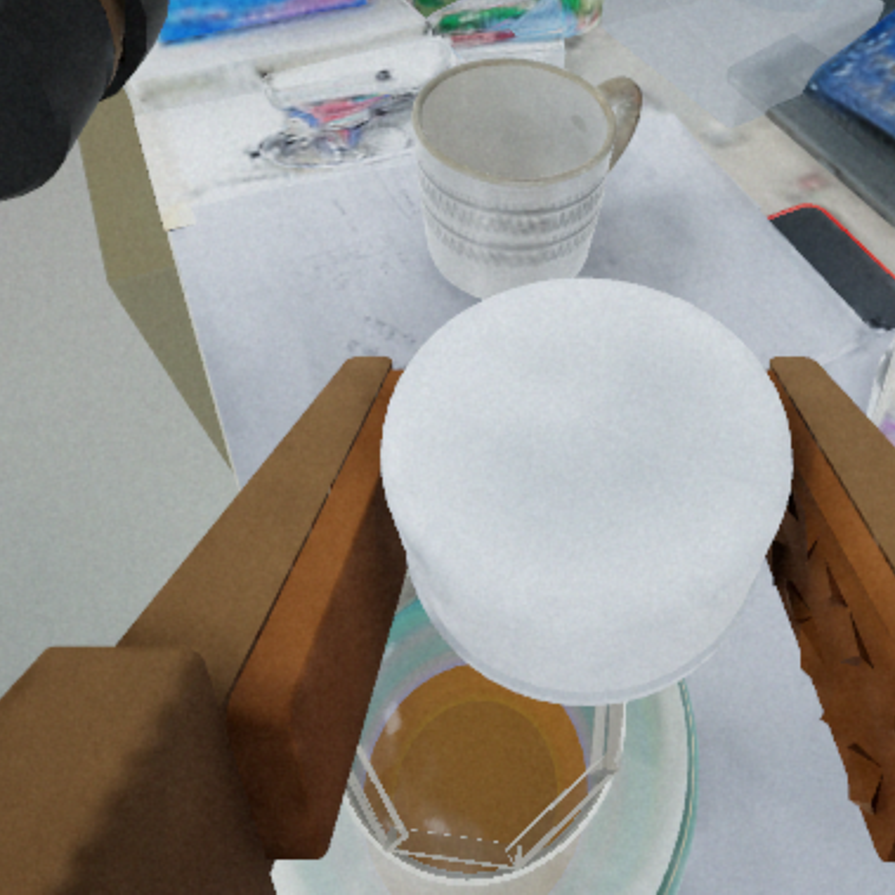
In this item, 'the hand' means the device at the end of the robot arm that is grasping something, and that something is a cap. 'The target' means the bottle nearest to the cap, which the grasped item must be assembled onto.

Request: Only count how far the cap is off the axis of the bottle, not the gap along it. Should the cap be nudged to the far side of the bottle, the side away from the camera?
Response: No

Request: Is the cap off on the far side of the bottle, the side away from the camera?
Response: Yes

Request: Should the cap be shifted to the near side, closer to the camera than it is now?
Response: Yes

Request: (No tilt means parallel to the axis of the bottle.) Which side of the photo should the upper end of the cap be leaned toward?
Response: The right.

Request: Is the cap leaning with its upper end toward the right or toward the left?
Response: Its upper end is leaning toward the left.

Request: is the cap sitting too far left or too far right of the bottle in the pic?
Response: too far right

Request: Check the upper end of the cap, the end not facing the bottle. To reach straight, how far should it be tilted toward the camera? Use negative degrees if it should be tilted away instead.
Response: 2.6°
